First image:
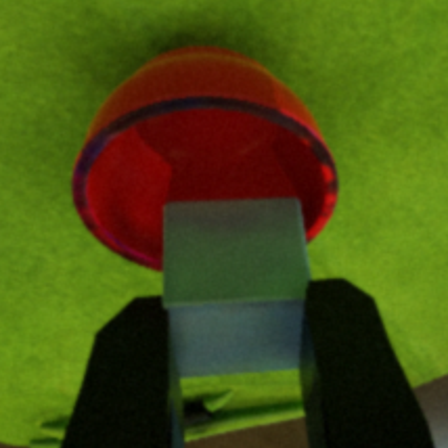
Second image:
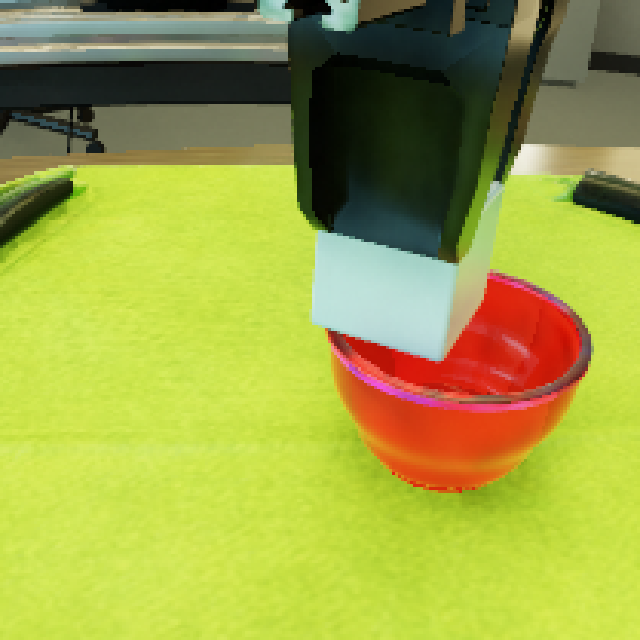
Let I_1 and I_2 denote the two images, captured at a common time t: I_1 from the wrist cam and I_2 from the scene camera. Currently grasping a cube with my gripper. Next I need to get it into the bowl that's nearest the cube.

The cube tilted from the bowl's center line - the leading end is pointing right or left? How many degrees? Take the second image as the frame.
Left, 2°

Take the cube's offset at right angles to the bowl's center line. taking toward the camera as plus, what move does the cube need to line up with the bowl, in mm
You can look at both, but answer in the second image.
-1.1 mm
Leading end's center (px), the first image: [234, 238]
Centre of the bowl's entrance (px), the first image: [210, 201]
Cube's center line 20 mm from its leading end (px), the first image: [239, 324]
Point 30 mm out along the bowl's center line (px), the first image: [217, 342]
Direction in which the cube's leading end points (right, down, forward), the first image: [-0.15, -0.78, 0.60]
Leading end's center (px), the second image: [400, 313]
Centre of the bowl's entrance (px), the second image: [460, 322]
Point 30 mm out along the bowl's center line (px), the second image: [485, 160]
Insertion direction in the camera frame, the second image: [-0.14, 0.86, 0.49]
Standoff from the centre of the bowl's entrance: 0.10 cm
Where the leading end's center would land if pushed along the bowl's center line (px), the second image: [399, 318]
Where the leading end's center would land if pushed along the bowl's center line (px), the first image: [233, 234]
